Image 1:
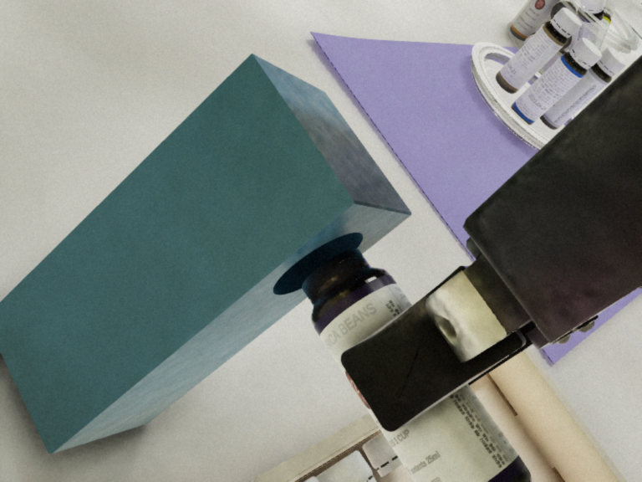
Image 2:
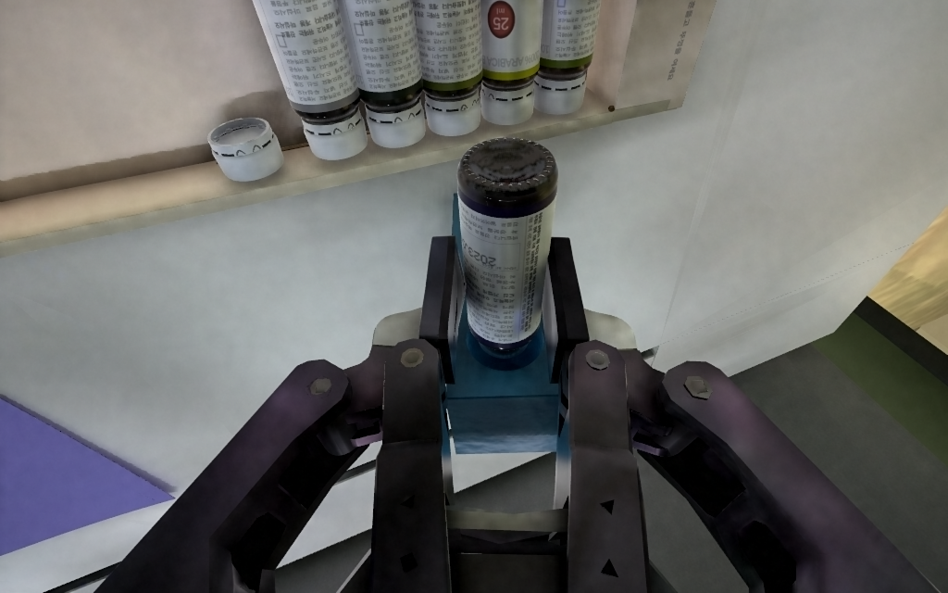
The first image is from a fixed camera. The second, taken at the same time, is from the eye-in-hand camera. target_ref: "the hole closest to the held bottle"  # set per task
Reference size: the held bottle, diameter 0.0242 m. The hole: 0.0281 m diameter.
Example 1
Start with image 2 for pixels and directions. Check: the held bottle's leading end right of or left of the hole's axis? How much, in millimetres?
Left, 0.5 mm

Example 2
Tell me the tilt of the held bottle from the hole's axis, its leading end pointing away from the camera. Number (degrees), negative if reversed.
1

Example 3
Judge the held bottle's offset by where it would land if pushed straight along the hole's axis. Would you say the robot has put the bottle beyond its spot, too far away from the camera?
No

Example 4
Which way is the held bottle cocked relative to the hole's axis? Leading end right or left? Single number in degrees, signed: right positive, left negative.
0

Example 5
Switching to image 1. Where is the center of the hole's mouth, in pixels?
[318, 264]

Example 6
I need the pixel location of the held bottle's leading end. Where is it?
[330, 269]

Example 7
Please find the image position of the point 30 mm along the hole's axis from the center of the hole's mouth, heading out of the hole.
[381, 360]

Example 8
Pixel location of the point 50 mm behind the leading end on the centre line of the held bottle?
[443, 434]

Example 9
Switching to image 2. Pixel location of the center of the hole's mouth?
[504, 337]

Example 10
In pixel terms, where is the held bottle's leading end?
[503, 336]

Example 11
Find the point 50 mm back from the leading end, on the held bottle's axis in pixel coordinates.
[506, 227]

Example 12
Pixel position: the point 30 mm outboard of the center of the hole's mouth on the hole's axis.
[505, 280]

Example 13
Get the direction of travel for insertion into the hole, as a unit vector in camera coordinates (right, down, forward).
[0.05, 0.66, 0.75]

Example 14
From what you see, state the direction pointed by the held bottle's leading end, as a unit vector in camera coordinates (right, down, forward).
[0.04, 0.65, 0.76]

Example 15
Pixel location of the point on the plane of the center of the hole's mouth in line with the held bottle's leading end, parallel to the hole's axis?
[503, 341]

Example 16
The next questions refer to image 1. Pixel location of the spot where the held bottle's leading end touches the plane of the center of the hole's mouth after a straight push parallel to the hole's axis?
[324, 260]

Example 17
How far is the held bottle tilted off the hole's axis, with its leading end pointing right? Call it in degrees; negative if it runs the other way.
-1
